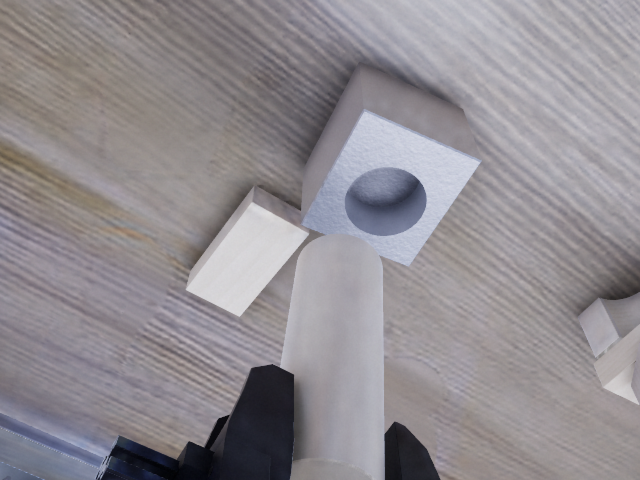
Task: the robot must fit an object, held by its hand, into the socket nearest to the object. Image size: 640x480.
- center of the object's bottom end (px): (339, 269)
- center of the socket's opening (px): (385, 202)
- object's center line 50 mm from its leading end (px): (330, 374)
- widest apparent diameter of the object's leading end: 86 px
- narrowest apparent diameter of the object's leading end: 68 px
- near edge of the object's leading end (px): (336, 233)
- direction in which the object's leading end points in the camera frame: [0.07, -0.57, 0.82]
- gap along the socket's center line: 30.2 mm
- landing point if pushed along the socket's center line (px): (338, 220)
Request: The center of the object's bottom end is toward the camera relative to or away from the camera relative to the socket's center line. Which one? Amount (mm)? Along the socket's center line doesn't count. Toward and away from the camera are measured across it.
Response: away, 6.3 mm
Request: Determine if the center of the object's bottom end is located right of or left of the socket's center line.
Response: left
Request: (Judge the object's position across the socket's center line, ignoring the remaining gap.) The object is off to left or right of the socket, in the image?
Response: Left
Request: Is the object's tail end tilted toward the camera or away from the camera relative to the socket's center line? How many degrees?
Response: toward, 1.4°
